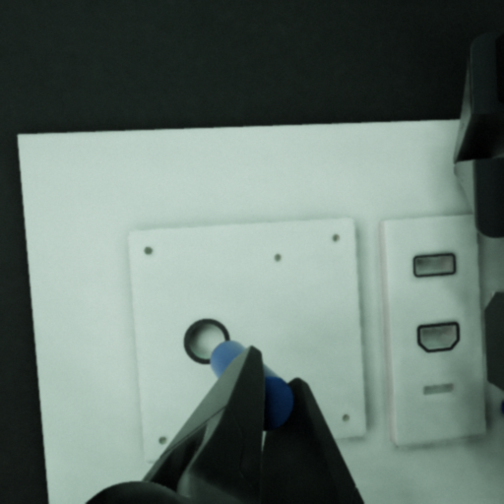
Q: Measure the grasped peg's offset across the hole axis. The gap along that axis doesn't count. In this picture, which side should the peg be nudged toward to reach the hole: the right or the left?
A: It should be nudged toward the left.

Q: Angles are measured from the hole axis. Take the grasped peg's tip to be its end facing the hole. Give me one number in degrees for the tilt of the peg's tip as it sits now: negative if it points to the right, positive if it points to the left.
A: +10°

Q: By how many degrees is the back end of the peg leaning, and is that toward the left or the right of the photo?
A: 10°, toward the right.
